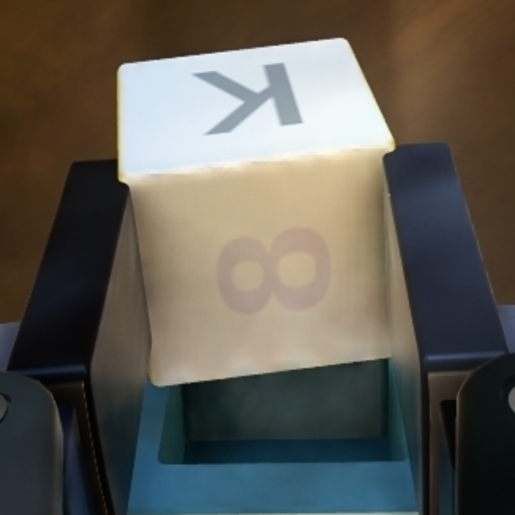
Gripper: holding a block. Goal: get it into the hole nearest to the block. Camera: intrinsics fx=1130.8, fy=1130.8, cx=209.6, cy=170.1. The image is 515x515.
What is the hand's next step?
Swing the block's back end 8° further from the camera, pivoting on its leading end. Turn it 7° clockwise, as seen from its back end. Move the block 2.1 mm to the right. Then guide it straight in.
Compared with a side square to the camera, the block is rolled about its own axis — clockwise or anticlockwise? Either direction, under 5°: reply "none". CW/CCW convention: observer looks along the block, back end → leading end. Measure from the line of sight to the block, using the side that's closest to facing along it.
none
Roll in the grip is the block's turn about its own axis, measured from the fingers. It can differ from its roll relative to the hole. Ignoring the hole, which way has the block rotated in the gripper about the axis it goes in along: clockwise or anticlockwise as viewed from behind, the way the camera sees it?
anticlockwise
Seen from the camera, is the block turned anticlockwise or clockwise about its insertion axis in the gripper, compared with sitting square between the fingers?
Anticlockwise
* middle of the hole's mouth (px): (282, 394)
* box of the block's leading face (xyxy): [144, 229, 401, 391]
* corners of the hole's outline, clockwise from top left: (176, 339), (388, 334), (410, 461), (156, 464)
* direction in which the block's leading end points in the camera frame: [0.09, 0.86, 0.49]
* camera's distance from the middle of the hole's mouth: 15.2 cm
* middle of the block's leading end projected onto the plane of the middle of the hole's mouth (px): (266, 394)
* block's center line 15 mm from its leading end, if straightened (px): (257, 195)
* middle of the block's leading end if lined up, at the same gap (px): (278, 302)
